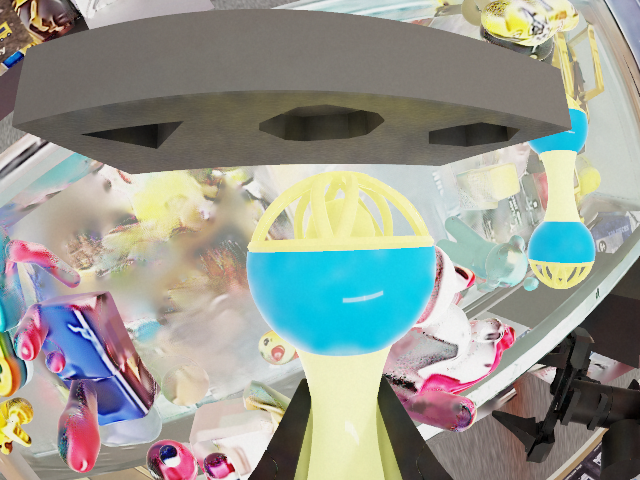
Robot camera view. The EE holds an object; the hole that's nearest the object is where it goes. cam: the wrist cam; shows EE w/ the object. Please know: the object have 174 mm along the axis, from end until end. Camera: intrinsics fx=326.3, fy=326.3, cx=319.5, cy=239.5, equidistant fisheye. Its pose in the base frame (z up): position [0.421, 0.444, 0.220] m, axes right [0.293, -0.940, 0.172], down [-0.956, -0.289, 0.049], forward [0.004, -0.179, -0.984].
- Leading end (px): (338, 173)
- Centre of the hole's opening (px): (321, 126)
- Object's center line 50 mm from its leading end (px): (342, 318)
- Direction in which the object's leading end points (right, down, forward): [-0.03, -1.00, 0.01]
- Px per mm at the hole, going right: 2.4
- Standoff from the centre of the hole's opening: 23 mm
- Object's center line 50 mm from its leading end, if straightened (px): (344, 315)
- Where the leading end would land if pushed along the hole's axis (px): (334, 110)

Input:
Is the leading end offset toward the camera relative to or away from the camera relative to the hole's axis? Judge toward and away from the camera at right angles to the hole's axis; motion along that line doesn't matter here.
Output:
Toward

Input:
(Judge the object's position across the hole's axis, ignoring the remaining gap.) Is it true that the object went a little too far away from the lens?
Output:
No

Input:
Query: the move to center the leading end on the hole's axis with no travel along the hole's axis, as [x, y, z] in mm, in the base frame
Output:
[-0.4, 1.2, -19.2]

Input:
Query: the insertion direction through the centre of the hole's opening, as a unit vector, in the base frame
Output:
[0.94, 0.34, 0.00]

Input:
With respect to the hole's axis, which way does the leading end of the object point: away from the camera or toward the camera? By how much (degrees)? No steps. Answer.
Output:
Away, 4 degrees

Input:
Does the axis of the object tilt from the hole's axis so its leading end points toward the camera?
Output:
No

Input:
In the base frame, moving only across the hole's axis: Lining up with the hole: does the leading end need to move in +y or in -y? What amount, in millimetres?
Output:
+y, 1 mm
